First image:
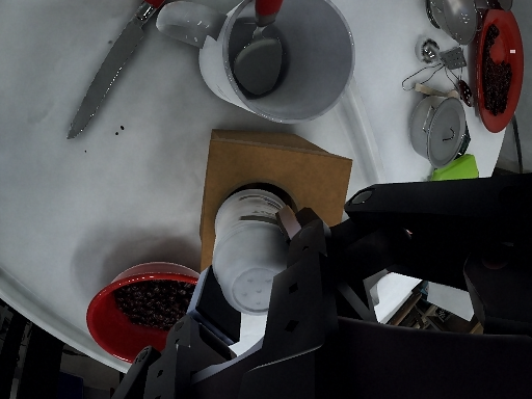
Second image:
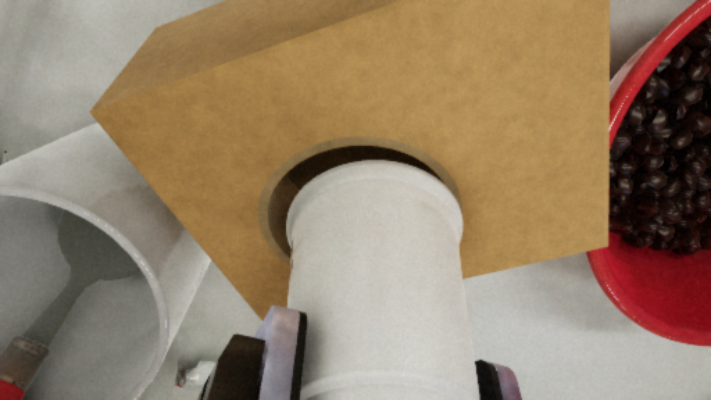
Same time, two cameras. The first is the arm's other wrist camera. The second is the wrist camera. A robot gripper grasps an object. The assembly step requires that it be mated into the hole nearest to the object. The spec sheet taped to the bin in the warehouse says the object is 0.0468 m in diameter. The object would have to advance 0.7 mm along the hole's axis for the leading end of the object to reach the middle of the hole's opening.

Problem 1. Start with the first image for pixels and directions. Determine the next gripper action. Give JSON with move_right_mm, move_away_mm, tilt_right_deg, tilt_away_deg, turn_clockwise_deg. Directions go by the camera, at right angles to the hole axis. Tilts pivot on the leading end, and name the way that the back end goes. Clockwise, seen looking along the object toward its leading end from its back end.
{"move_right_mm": 3.5, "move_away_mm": -2.2, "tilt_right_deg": -1, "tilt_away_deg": 1, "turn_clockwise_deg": 0}
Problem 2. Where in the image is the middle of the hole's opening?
(259, 222)
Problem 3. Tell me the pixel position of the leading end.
(253, 226)
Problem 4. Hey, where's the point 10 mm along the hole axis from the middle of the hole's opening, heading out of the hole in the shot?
(259, 228)
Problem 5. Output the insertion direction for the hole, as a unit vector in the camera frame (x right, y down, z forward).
[-0.06, -0.25, 0.97]
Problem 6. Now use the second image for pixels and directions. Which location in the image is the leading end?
(373, 228)
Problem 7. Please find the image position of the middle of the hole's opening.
(360, 221)
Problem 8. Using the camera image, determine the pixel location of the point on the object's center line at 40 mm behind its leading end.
(377, 364)
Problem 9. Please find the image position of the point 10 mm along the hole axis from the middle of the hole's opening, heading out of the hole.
(361, 248)
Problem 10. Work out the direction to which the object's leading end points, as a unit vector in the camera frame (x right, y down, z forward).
[0.01, -0.66, 0.75]
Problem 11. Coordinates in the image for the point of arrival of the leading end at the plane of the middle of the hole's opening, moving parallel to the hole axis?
(373, 226)
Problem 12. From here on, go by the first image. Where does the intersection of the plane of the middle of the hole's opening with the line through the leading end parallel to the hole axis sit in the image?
(253, 226)
